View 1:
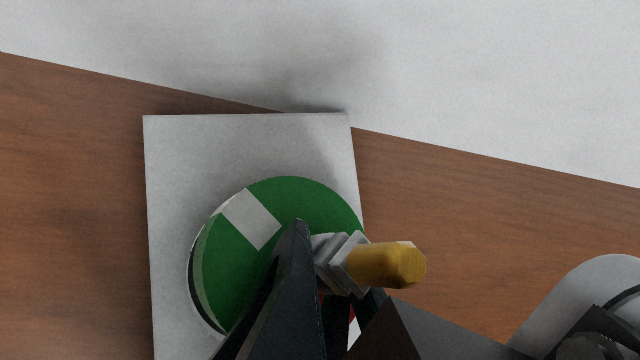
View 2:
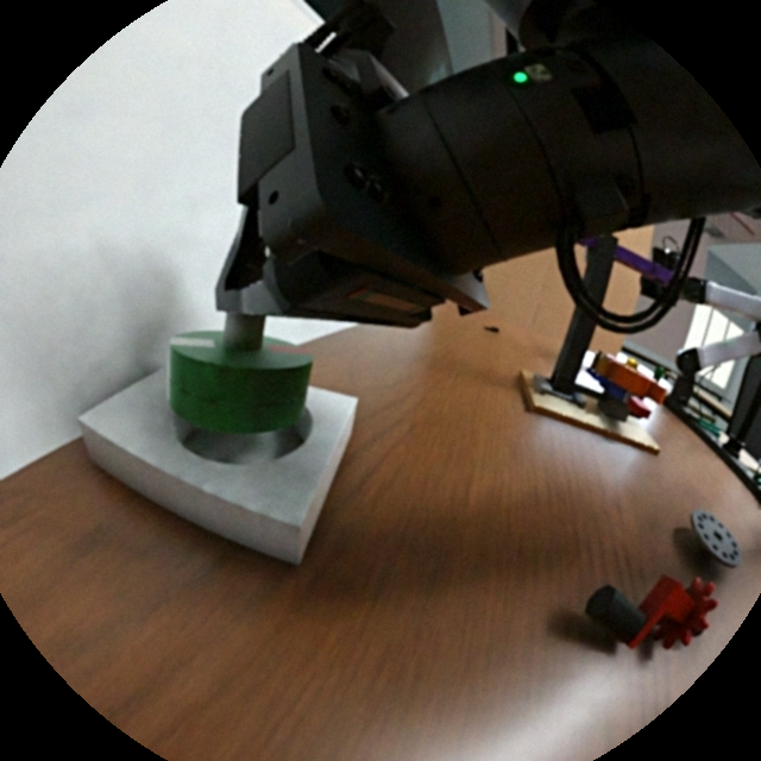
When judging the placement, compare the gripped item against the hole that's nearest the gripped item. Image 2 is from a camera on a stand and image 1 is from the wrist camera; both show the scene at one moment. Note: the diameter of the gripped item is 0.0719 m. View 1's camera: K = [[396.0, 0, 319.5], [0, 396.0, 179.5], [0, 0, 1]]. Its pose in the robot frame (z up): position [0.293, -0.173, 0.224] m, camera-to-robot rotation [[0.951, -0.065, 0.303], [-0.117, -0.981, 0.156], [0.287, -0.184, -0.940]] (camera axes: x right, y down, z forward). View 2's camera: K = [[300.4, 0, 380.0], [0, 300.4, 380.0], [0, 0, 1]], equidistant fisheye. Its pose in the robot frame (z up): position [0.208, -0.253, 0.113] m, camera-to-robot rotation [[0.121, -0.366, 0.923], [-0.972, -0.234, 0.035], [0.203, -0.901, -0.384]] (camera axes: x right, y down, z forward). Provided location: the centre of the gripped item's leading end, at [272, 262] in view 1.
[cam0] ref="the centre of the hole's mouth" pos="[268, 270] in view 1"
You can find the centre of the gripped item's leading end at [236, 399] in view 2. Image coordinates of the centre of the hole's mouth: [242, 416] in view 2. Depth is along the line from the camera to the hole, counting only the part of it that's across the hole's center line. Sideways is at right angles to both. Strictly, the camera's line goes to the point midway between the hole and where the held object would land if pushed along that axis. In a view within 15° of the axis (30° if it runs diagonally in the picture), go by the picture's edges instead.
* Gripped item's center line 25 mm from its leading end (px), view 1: [291, 262]
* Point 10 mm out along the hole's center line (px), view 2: [241, 399]
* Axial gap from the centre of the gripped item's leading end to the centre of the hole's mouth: 8 mm
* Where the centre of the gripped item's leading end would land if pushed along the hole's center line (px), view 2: [237, 413]
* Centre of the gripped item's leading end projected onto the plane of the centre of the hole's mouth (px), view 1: [269, 262]

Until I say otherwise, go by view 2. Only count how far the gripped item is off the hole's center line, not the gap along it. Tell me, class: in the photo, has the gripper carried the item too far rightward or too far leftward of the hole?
It has carried it too far leftward.

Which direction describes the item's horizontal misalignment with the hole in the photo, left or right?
Left

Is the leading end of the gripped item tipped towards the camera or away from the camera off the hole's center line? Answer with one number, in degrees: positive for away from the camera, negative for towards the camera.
-6

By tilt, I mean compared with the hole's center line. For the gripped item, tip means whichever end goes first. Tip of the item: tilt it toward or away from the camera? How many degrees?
Away, 6°

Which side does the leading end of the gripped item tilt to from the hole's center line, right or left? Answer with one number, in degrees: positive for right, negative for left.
-5

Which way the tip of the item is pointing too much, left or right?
It points too much to the left.

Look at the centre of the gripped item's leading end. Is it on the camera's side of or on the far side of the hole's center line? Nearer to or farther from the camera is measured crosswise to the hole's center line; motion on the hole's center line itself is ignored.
Far side

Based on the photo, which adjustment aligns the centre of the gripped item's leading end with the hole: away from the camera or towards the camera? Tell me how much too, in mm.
3 mm towards

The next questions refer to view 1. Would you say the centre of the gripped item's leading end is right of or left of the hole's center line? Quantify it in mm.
1 mm right

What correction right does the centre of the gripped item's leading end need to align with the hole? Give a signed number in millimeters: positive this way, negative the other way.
-1
